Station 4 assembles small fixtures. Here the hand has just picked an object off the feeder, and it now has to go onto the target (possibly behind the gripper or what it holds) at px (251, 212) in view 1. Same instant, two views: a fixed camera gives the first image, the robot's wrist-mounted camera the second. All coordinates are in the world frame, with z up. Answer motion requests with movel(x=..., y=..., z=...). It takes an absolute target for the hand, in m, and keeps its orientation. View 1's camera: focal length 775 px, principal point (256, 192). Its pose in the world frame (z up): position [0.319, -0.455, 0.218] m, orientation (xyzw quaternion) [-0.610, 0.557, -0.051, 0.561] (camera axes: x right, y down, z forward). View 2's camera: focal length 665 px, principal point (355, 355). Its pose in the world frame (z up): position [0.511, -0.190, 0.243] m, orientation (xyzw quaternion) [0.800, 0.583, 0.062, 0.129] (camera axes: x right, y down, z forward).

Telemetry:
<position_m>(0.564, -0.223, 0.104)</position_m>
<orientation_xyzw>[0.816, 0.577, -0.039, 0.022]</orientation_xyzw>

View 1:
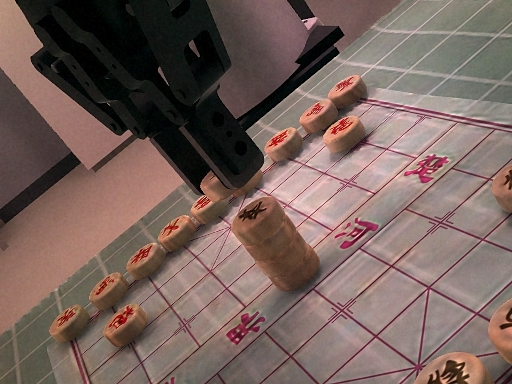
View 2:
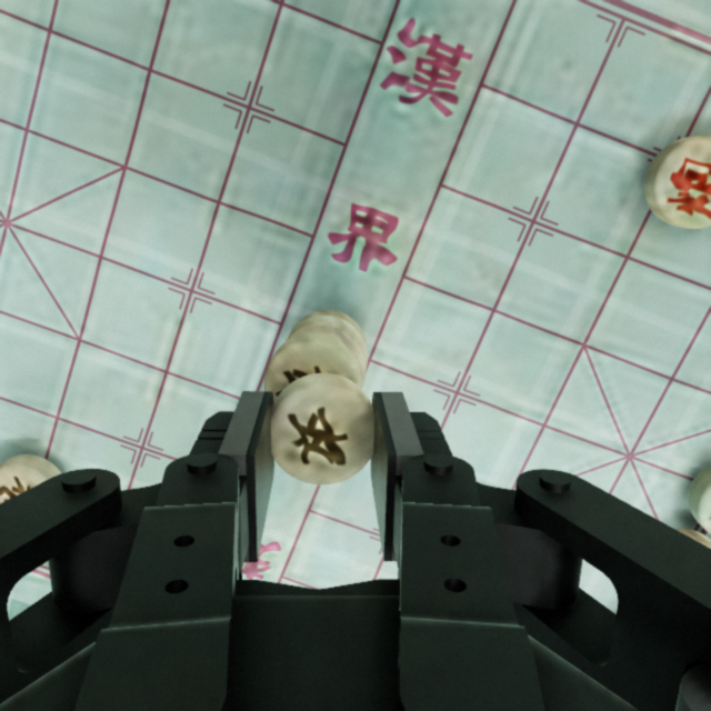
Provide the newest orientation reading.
[0.816, 0.577, -0.039, 0.022]

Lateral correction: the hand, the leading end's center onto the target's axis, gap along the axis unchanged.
movel(x=0.559, y=-0.226, z=0.104)
